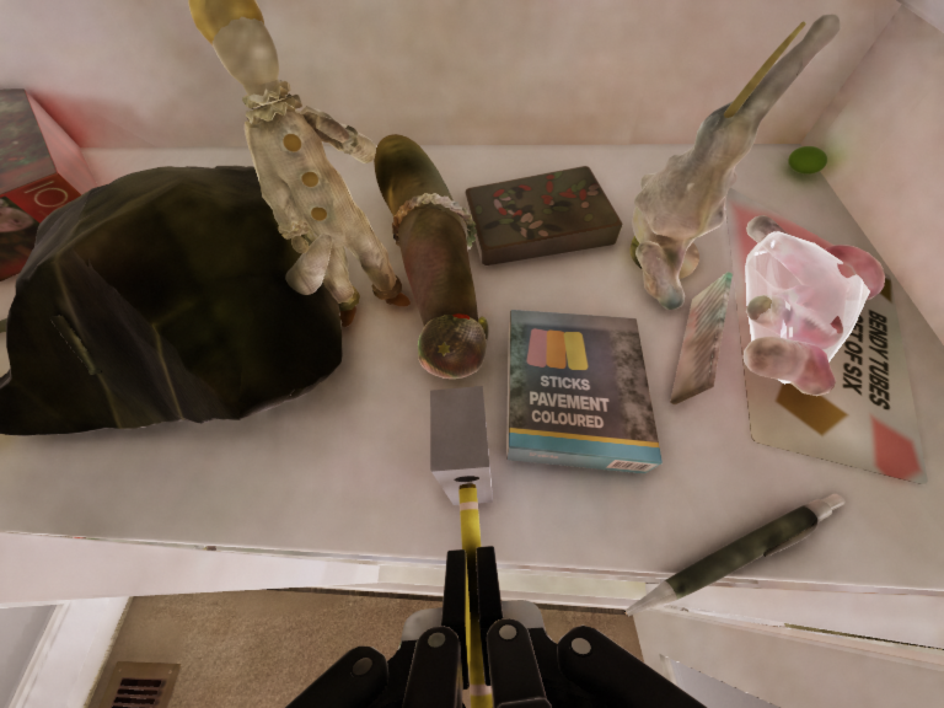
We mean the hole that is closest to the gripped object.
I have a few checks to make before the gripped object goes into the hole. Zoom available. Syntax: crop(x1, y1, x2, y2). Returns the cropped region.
crop(390, 420, 520, 550)
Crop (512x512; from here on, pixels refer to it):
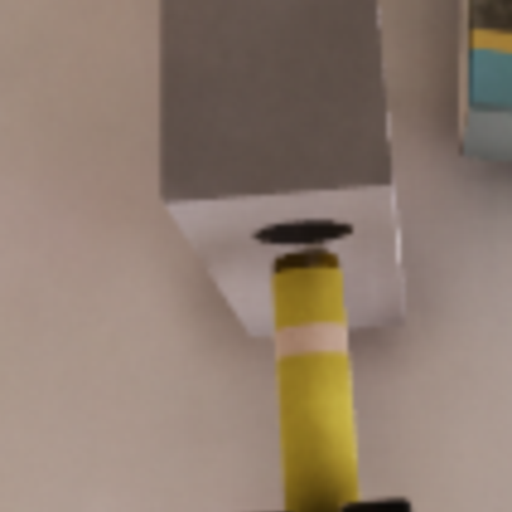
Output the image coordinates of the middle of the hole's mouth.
(303, 233)
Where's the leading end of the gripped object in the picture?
(305, 256)
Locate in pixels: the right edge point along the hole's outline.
(353, 229)
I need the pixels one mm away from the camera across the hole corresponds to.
2.1
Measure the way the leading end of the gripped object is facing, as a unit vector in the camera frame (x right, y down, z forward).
[-0.08, -0.85, 0.52]
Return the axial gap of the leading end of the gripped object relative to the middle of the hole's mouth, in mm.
2.1
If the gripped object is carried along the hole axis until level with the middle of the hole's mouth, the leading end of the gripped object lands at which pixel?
(304, 237)
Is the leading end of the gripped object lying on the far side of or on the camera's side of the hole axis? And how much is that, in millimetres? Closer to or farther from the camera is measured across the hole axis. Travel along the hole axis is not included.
Hard to tell from this view: probably between 1.0 mm to the far side and 11.0 mm to the far side. I'd look again from closer, or from another side.
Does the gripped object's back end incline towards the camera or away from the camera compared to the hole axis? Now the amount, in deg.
0 deg
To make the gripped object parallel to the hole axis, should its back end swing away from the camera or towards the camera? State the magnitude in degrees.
0 deg
